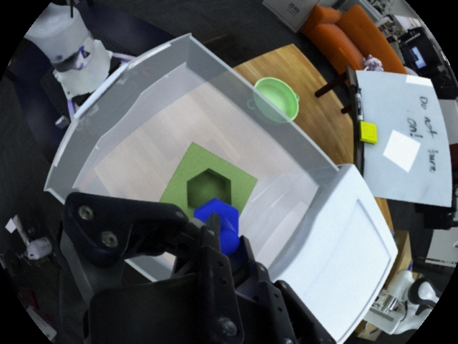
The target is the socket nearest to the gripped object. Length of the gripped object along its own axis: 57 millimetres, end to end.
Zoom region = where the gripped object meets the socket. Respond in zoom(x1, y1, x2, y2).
zoom(130, 130, 300, 300)
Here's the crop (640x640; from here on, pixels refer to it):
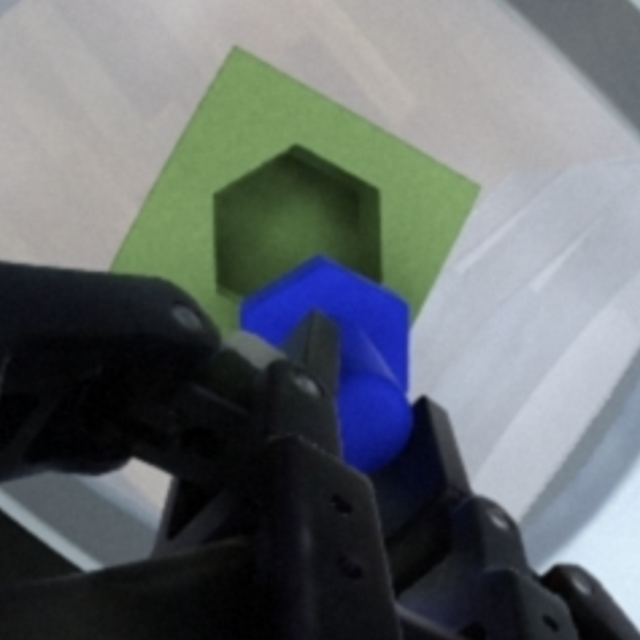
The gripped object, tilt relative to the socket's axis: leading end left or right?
right
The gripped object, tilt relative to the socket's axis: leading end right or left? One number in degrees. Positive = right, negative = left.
2
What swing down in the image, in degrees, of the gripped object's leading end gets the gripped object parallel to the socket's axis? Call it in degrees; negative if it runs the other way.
7
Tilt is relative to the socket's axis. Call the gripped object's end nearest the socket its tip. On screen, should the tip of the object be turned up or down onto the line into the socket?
down
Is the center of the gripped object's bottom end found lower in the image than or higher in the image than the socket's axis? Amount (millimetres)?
lower, 28 mm
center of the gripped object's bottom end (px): [321, 341]
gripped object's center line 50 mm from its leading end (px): [353, 415]
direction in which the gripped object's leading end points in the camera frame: [-0.20, -0.03, 0.98]
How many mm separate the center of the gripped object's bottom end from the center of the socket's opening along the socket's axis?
Unclear from nearly end-on: probably 0 to 14 mm. A side view would settle it.
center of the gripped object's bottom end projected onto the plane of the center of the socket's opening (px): [318, 338]
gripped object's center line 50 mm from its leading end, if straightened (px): [363, 389]
